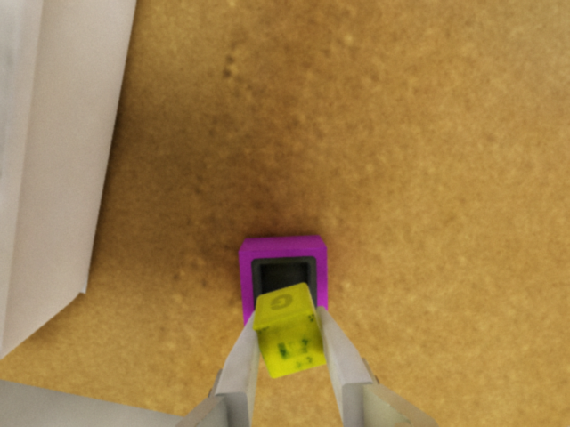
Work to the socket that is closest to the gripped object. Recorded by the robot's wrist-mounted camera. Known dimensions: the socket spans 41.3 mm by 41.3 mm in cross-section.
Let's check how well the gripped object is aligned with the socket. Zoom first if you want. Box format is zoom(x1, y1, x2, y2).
zoom(190, 230, 350, 390)
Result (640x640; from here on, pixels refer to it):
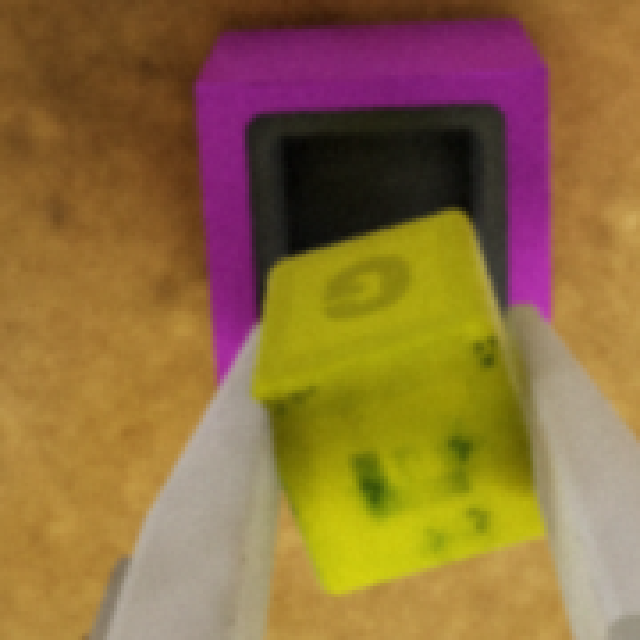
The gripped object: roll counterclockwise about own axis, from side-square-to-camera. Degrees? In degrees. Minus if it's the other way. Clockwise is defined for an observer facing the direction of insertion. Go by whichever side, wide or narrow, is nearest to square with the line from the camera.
14
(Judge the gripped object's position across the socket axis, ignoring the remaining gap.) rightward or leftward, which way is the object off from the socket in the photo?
rightward
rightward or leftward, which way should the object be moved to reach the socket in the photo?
leftward
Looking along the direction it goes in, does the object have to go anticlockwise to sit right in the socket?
No
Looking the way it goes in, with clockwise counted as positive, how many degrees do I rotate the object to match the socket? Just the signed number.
+15
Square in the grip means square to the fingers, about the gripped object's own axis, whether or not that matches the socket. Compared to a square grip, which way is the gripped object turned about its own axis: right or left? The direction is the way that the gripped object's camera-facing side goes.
Left
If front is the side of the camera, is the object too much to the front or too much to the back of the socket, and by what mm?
Too much to the back, 7 mm.
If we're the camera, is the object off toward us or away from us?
away from us
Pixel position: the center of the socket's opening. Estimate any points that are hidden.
(380, 230)
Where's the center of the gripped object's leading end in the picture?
(395, 318)
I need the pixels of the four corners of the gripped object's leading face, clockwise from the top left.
(268, 260), (463, 201), (518, 375), (331, 430)
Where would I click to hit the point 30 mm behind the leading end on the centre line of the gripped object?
(403, 438)
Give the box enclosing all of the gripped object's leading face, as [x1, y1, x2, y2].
[268, 201, 518, 430]
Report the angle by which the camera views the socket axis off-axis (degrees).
27 deg
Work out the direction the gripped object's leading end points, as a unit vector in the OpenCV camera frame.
[-0.03, -0.20, 0.98]
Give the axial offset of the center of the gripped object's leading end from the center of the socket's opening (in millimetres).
19 mm
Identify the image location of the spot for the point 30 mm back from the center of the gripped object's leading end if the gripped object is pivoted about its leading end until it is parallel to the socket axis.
(403, 433)
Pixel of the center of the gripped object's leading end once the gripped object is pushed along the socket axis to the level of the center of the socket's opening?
(391, 263)
